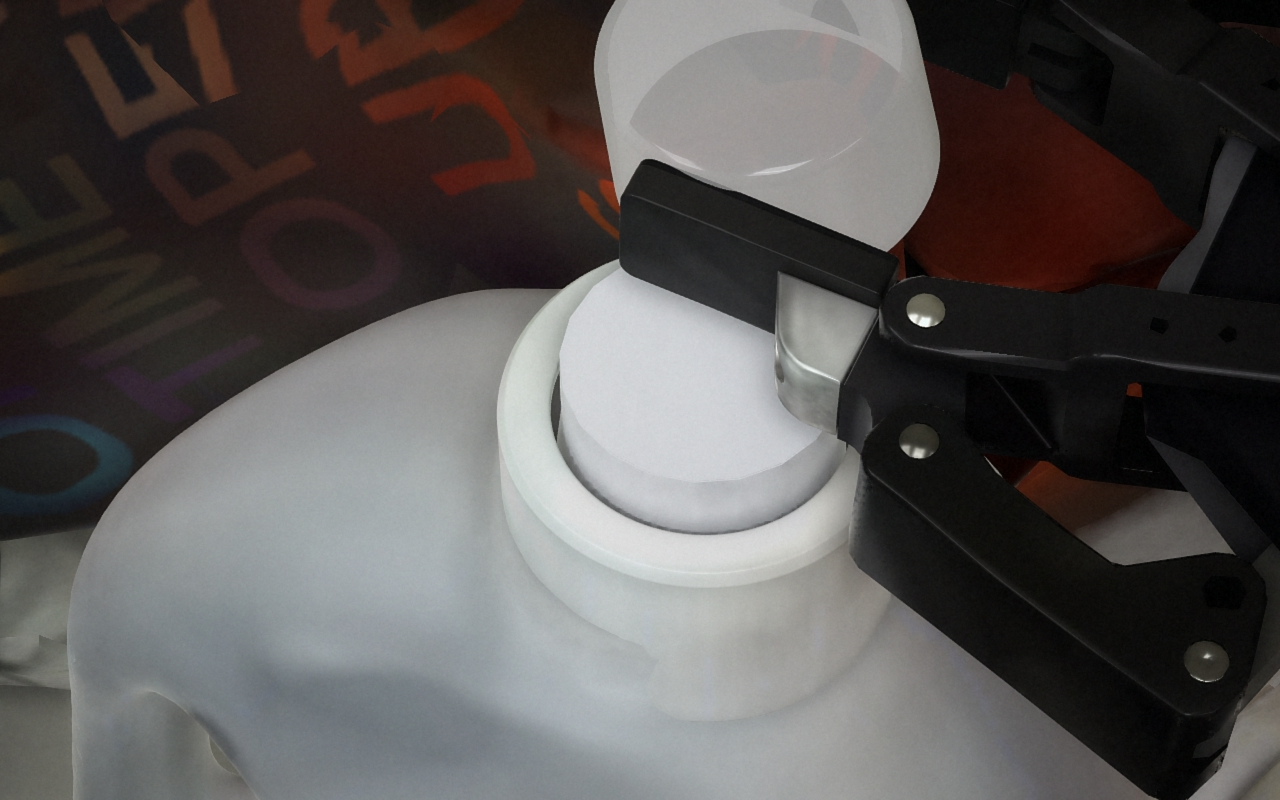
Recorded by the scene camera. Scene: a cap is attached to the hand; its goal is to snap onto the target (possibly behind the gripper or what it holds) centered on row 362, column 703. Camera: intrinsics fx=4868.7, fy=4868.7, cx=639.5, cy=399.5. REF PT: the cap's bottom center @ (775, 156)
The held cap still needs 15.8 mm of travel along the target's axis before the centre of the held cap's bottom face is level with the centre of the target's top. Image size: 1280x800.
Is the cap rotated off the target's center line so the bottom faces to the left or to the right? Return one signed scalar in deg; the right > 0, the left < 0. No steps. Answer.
7

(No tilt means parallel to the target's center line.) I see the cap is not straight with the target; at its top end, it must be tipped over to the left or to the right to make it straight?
It must be tipped to the right.

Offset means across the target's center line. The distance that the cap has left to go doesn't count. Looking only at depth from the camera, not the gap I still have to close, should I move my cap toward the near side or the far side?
Toward the near side.

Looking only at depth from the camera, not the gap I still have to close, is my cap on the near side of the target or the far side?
It's on the far side.

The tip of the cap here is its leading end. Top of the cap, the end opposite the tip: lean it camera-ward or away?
Away

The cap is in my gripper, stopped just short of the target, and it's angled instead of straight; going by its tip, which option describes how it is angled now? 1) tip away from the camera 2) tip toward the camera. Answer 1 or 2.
1

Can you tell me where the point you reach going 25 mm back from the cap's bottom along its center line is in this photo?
(756, 51)

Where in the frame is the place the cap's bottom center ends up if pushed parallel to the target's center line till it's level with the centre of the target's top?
(773, 223)

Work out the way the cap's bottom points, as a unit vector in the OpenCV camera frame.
[0.13, 0.53, 0.84]

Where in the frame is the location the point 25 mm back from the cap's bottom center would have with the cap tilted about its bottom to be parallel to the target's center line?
(779, 44)

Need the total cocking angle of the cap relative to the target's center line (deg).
8°
